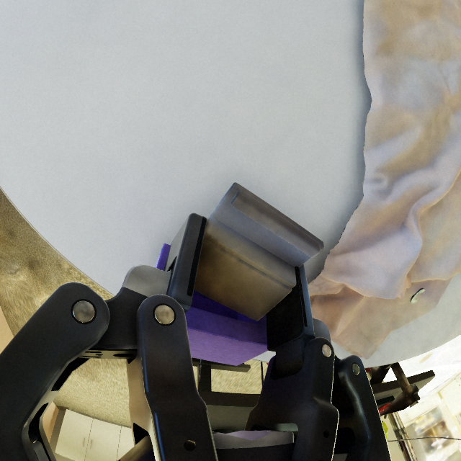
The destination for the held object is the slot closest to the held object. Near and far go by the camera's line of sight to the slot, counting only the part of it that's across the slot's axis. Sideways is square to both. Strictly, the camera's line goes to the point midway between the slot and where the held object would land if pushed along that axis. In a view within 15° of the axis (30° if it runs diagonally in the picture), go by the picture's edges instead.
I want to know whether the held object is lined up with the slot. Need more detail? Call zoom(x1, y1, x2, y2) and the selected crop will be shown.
zoom(120, 150, 340, 370)
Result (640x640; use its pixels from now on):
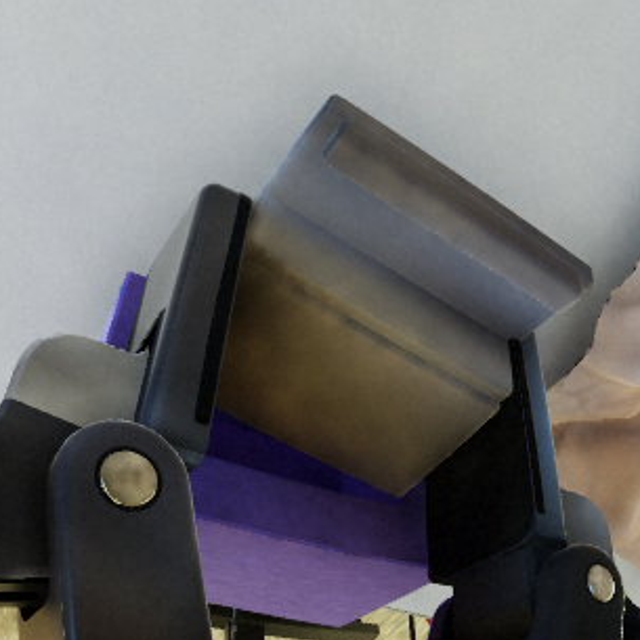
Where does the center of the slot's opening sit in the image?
(285, 422)
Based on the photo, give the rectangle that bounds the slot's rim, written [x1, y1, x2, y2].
[144, 330, 402, 508]
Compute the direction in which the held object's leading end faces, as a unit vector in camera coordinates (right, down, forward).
[-0.51, 0.59, 0.63]
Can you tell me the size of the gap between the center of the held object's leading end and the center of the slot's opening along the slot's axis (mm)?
6.7 mm
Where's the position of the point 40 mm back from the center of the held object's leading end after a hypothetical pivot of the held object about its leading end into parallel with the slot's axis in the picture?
(443, 220)
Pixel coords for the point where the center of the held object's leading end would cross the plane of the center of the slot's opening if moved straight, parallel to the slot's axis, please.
(276, 413)
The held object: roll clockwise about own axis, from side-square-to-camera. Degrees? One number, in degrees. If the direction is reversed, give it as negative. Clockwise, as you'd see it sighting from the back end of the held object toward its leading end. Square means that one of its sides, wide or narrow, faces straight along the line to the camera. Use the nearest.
-26.0
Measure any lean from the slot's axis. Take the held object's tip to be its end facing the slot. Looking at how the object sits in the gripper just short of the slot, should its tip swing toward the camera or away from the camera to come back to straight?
Its tip should swing 1.6° toward the camera.
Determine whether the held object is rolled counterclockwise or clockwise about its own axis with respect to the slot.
clockwise
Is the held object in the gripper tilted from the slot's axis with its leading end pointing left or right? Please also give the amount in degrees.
left, 4.8°
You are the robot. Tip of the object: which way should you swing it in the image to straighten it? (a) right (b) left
a
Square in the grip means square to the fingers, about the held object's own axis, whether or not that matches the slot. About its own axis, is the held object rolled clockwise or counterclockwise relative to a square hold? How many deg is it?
clockwise, 9.4°
